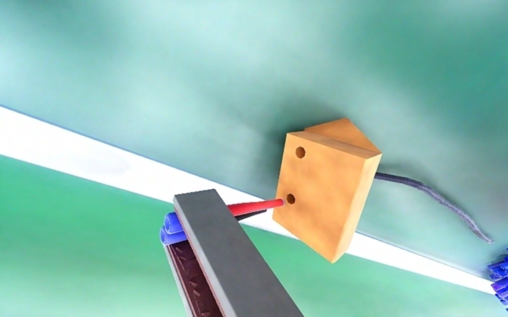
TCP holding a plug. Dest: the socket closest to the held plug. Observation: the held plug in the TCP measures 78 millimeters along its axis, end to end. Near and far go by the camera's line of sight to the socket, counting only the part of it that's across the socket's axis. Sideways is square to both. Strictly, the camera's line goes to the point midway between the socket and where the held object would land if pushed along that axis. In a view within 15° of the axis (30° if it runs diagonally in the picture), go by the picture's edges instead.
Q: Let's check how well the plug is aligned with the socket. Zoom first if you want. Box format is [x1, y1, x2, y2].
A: [240, 150, 340, 250]
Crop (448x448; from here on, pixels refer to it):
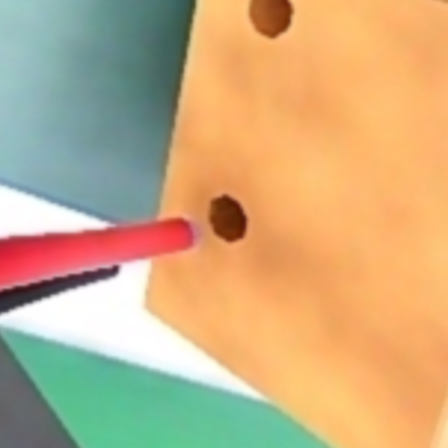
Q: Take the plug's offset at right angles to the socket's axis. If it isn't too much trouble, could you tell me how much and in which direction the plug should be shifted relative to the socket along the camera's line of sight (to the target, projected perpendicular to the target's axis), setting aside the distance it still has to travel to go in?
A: 5.8 mm toward the camera
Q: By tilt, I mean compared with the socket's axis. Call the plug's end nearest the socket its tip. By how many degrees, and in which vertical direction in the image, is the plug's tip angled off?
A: 7° down
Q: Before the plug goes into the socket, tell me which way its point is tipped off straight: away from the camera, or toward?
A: Away
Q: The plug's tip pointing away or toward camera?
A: away
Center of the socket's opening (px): (227, 218)
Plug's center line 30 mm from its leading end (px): (44, 265)
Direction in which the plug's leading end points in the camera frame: [0.75, -0.01, 0.67]
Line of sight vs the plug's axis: 42°
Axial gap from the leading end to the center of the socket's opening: 1.6 mm
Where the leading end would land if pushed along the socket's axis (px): (201, 228)
